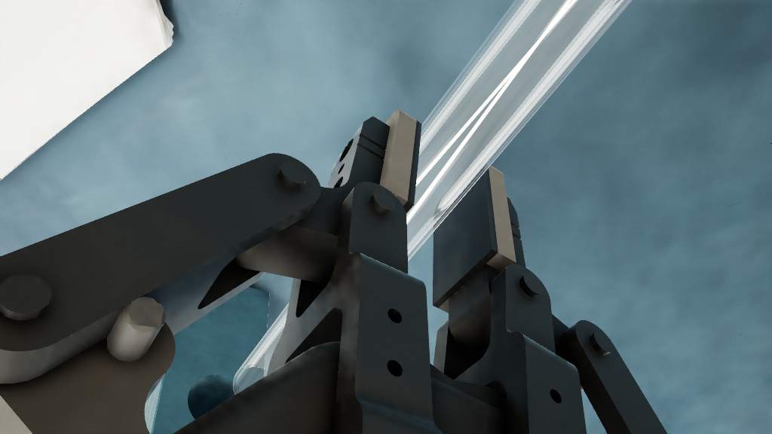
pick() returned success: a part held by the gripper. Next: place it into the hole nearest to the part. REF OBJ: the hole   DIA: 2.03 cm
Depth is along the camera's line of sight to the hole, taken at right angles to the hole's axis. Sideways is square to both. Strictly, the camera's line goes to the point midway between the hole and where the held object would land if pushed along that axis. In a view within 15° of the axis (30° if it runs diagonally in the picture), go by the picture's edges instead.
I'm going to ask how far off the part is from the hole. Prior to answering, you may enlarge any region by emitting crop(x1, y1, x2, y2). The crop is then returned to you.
crop(180, 244, 370, 434)
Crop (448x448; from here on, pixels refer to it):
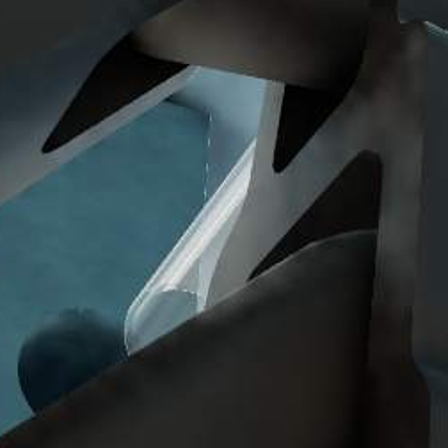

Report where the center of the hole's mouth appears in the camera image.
[88, 372]

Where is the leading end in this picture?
[187, 343]

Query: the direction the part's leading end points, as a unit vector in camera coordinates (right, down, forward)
[-0.54, 0.69, 0.48]

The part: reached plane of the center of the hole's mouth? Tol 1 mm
no

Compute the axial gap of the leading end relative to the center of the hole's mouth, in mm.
9.8

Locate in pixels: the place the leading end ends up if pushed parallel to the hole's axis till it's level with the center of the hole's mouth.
[160, 375]

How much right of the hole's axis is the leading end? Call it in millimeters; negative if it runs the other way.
8.5

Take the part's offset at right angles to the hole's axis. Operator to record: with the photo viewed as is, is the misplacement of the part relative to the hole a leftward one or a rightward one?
Rightward

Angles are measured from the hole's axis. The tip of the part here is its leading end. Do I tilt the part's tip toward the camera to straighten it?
No.

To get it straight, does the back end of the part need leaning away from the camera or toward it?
Toward the camera

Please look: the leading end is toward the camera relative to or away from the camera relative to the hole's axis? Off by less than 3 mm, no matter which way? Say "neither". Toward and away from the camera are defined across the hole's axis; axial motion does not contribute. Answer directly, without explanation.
away
